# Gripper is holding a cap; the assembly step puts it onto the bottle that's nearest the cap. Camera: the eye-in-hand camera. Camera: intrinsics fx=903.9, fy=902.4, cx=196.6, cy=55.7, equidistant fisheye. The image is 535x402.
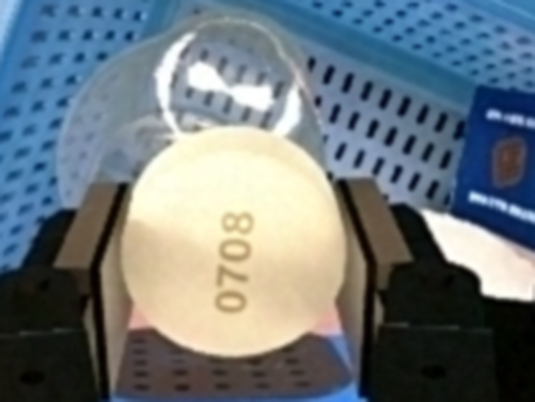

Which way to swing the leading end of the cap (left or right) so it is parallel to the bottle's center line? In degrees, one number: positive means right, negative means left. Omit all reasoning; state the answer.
7

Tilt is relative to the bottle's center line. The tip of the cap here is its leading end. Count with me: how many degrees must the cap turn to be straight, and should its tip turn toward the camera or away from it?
6 degrees, away from the camera.

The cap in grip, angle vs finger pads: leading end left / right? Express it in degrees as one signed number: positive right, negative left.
0

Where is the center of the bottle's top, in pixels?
(169, 211)

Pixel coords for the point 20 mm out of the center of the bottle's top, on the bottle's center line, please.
(152, 244)

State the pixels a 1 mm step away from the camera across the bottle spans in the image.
5.3

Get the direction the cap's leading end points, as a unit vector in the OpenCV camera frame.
[0.03, -0.23, 0.97]

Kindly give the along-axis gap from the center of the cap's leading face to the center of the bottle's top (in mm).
5.2 mm

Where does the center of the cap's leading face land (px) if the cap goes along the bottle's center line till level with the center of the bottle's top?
(235, 213)
